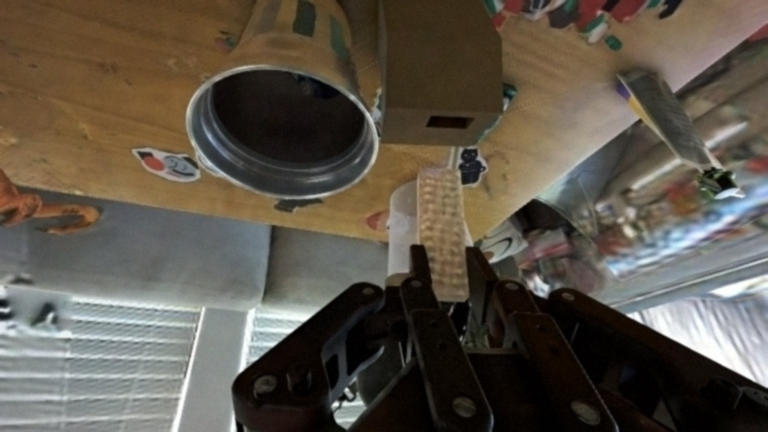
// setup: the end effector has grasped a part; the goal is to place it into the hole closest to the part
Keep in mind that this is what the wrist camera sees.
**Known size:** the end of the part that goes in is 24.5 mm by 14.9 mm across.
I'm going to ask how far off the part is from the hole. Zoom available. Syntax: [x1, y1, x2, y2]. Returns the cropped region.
[310, 40, 610, 340]
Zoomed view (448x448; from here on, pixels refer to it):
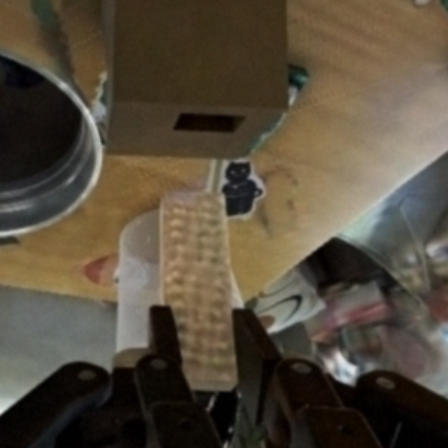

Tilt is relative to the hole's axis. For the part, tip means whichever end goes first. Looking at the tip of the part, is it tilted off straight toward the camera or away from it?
Away

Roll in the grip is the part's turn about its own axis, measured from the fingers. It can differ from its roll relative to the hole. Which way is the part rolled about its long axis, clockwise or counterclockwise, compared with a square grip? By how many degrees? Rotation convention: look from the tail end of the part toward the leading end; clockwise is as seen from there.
1.2° counterclockwise

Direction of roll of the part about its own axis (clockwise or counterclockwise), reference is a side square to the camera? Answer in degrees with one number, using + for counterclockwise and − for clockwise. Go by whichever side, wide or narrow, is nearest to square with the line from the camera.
-9.3

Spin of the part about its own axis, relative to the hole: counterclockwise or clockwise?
counterclockwise

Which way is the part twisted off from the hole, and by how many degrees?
Counterclockwise, 4.6°

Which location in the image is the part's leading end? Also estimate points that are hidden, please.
(191, 201)

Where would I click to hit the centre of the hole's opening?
(208, 123)

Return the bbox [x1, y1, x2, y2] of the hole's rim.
[172, 113, 247, 132]

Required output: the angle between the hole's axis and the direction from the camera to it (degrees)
67.2

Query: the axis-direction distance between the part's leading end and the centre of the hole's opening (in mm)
32.8

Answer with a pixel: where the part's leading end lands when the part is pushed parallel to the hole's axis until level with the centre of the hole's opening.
(191, 124)
